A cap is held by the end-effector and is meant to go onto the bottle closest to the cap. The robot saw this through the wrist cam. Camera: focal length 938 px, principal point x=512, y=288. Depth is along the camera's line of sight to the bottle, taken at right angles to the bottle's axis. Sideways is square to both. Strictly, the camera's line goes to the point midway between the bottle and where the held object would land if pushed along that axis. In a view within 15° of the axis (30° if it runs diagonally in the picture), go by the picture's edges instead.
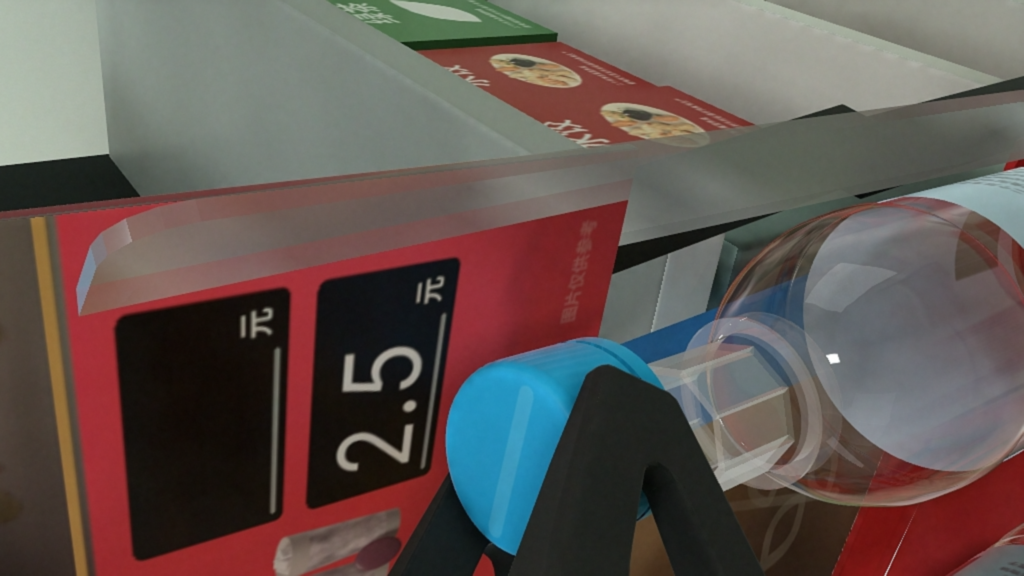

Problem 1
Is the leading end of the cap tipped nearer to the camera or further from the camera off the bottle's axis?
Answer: Further
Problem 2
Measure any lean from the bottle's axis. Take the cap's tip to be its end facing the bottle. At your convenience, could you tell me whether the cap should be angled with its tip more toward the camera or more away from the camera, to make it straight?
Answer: Toward
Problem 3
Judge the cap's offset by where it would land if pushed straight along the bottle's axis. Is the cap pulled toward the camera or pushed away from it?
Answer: pulled
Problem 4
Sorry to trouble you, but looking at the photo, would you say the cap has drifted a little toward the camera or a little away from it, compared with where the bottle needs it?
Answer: toward
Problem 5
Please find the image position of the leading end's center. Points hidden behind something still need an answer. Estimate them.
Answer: x=599, y=430
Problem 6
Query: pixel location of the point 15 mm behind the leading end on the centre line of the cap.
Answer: x=536, y=454
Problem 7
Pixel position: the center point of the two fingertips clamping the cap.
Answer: x=562, y=422
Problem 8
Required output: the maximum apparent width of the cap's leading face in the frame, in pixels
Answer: 192
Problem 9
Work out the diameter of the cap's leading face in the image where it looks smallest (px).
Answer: 143
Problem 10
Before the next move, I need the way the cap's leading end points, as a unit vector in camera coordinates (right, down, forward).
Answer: [0.68, -0.12, 0.72]
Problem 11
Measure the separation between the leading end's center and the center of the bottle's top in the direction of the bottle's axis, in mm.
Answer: 16.4
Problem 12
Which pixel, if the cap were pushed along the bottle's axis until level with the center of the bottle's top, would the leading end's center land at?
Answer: x=674, y=402
